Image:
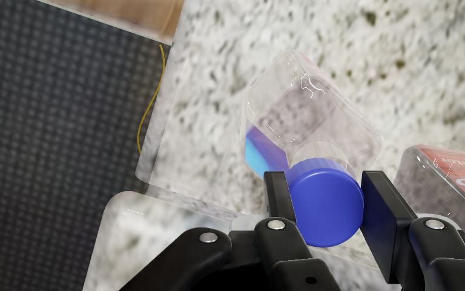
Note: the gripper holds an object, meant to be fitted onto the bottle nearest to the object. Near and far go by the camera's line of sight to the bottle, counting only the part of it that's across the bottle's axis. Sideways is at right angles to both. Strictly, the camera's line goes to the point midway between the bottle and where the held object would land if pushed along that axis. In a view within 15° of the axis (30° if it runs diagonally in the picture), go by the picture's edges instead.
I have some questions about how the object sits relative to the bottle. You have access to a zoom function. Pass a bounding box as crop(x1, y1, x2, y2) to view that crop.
crop(260, 120, 420, 280)
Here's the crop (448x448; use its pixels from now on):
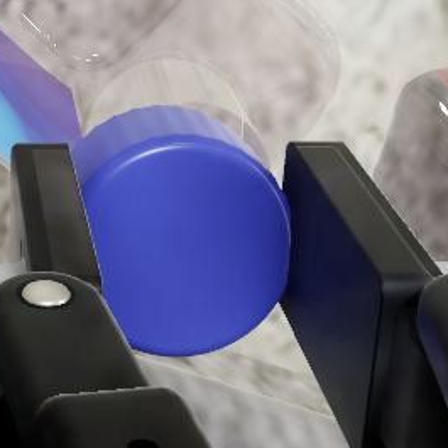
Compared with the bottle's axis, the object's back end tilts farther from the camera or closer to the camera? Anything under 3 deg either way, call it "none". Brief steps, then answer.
Leading end at (159, 212)
10 mm back along its center line: (172, 234)
If it were straight, that would be at (169, 243)
The difference has a component of 7.3 px closer to the camera
At about 6.85 px/mm, that's 7.3 / 6.85 = 1.1 mm
Its back end leans asin(1.1 / 10) = 6° that way, so its leading end points farther from the camera
So: Closer
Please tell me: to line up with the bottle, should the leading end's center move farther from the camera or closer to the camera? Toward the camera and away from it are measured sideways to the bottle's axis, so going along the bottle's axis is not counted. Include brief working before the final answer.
Leading end at (159, 212), bottle at (183, 183)
Gap along the axis ≈ 11.9 mm
Pushed straight on, it lands at (148, 179)
Its miss has a component of 15.0 px closer to the camera
Scale that way ≈ 6.19 px/mm
Offset = 15.0 / 6.19 = 2.4 mm
So: Farther
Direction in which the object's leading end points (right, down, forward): [0.01, -0.19, 0.98]
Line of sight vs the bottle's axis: 25 deg
